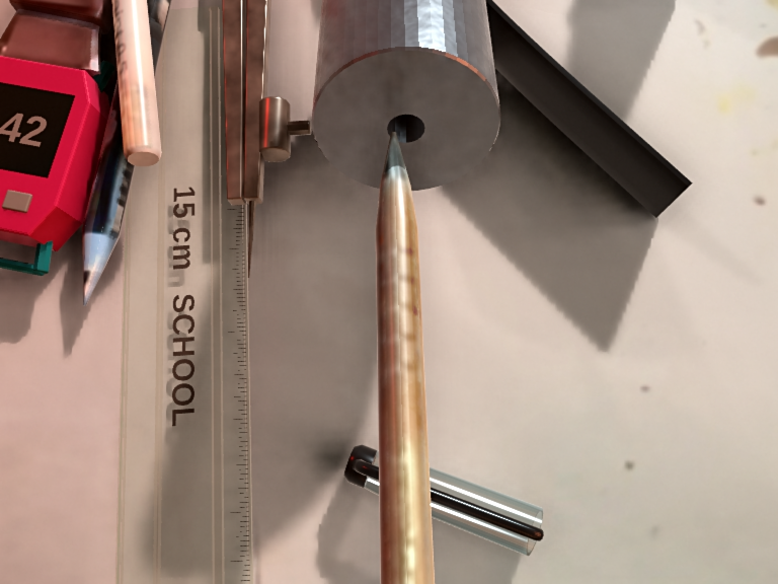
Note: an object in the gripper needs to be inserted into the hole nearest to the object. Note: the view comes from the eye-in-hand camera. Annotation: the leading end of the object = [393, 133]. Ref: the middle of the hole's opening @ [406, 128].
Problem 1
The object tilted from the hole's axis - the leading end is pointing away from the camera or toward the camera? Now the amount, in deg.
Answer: Toward, 6.5°

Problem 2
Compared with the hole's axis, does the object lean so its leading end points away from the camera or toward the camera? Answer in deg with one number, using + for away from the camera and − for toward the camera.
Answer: -6.5

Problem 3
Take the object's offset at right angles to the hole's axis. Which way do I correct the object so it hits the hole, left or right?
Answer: right

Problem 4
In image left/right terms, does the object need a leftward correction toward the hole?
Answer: No

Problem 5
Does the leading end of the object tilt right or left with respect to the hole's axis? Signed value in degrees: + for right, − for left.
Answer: -0.8

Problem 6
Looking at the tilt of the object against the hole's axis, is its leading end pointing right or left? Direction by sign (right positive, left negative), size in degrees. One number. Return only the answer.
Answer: -0.8
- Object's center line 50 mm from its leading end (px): [400, 386]
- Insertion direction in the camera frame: [0.00, -0.83, 0.55]
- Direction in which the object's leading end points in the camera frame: [-0.02, -0.89, 0.45]
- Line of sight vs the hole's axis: 43.0°
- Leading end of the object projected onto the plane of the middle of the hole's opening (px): [393, 126]
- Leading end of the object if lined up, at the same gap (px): [406, 136]
